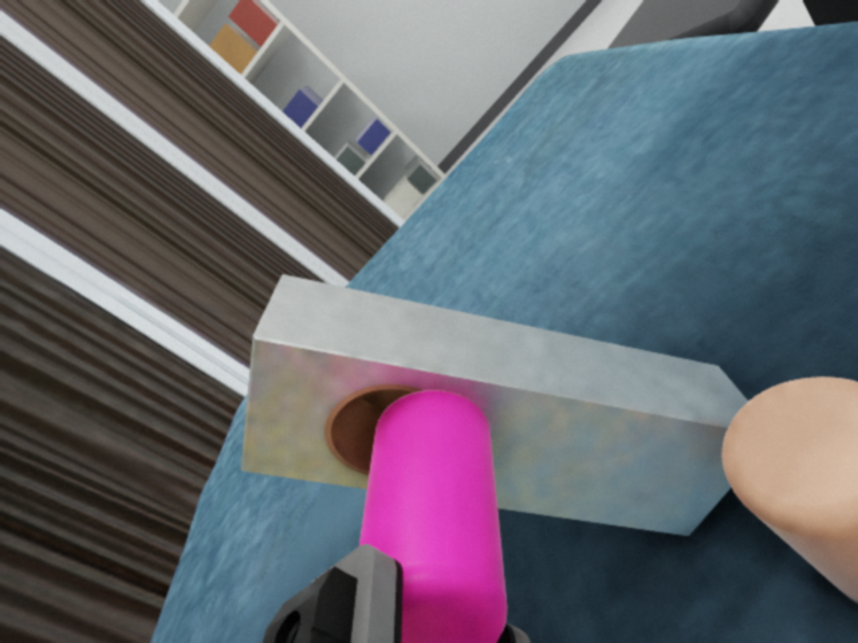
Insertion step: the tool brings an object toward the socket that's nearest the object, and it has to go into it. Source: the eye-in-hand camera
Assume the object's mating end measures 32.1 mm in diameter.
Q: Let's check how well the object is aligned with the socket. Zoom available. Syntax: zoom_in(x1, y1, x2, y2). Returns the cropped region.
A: zoom_in(260, 273, 630, 643)
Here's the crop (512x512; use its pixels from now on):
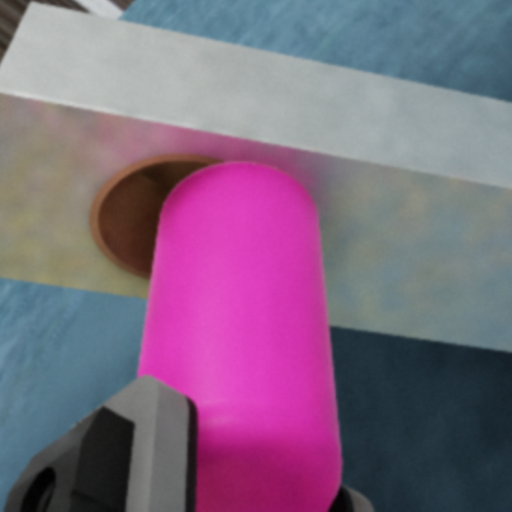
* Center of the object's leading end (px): (238, 225)
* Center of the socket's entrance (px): (180, 223)
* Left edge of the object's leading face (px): (159, 224)
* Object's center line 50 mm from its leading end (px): (246, 473)
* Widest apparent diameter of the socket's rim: 165 px
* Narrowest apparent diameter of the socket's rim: 117 px
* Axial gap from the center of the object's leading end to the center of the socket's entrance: 2 mm
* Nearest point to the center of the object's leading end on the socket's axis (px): (180, 230)
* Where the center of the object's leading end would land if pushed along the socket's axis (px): (238, 218)

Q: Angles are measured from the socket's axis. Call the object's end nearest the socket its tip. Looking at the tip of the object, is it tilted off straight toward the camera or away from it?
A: Away

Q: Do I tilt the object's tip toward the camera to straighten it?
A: Yes.
